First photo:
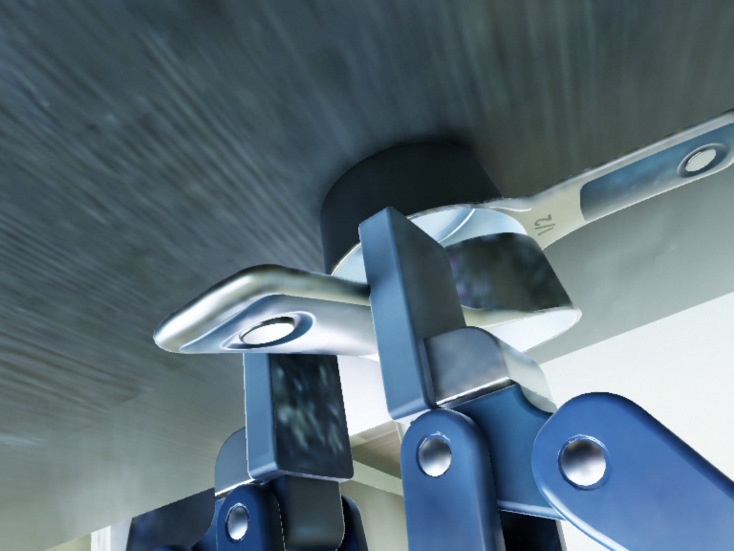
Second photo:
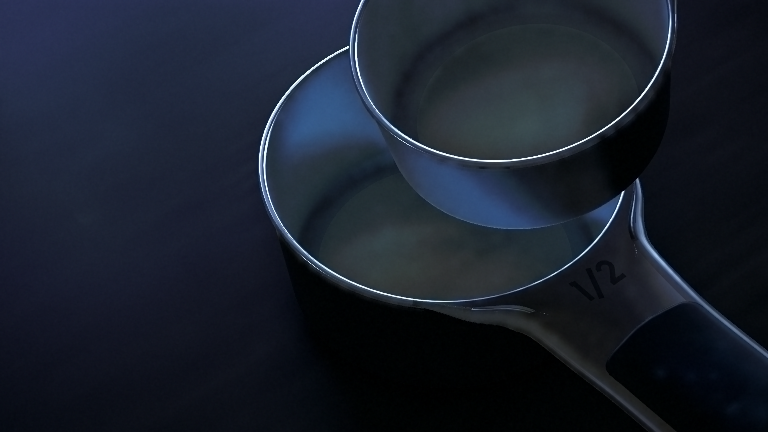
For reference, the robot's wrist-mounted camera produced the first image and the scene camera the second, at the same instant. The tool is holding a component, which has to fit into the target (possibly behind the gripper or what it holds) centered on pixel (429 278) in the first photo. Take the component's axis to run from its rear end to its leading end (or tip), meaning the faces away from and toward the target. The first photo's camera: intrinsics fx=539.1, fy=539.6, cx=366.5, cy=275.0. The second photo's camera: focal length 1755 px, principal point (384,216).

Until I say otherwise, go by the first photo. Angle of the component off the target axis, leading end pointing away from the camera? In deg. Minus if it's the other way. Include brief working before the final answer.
Leading end at (452,274)
10 mm back along its center line: (464,304)
If it were straight, that would be at (463,301)
The difference has a component of 2.9 px further from the camera
At about 1.49 px/mm, that's 2.9 / 1.49 = 1.9 mm
Its rear end leans asin(1.9 / 10) = 11° that way, so its leading end points nearer to the camera
=> -11

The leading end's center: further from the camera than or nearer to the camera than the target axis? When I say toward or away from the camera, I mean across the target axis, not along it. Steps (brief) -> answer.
The first photo: leading end at (452,274), target at (429,278)
The second photo: leading end at (527,114), target at (444,155)
Let g be the gap along the axis, d the offset away from the first photo's camera, and s the offset to the right in the first photo
s ≈ 7.5 mm
In the first photo it looks 1.5 mm out along the axis: 0.86 g + 0.5 d - 0.01 s = 1.5
In the second photo it looks 15.8 mm across the axis (right is positive): -0.83 d + 0.56 s = 15.8
Solving: g = 10.0 mm, d = -14.0 mm
=> nearer
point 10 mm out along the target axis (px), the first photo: (438,302)
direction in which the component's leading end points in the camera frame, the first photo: [-0.30, -0.88, 0.37]
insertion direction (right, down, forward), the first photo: [-0.24, -0.81, 0.54]
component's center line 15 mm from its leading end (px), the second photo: (517,66)
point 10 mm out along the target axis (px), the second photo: (444,120)
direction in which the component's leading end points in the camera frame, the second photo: [0.19, 0.54, 0.82]
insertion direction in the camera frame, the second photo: [0.03, 0.64, 0.77]
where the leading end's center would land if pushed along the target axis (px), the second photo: (525,149)
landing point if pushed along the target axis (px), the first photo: (442,249)
